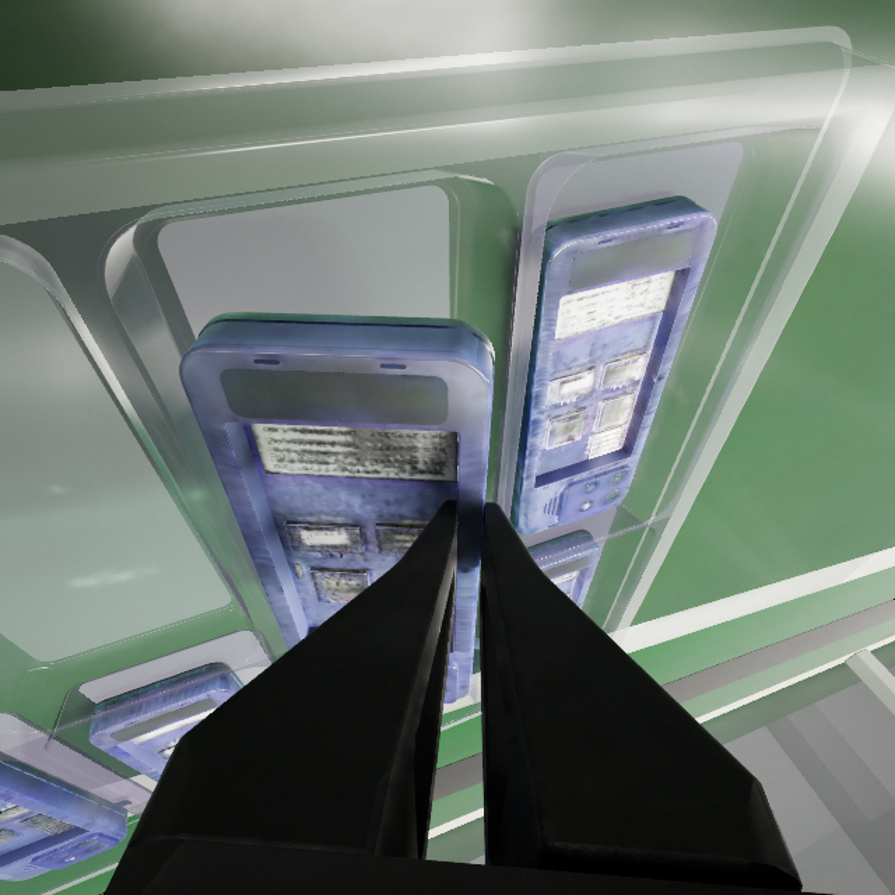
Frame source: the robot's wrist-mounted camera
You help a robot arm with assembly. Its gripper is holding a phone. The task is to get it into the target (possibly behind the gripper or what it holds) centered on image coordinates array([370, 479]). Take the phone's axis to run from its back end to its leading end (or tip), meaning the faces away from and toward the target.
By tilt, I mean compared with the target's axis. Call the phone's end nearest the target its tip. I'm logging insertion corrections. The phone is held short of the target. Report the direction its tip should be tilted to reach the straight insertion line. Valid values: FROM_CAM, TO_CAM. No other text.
TO_CAM
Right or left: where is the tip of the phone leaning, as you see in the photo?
right
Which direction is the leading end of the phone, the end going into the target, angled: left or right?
right
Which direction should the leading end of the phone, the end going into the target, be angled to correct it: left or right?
left
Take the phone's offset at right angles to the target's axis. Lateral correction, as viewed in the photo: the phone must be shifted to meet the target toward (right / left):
Right
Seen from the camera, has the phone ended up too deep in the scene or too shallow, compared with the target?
Too shallow
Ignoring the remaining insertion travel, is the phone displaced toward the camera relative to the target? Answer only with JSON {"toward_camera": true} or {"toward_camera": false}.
{"toward_camera": true}
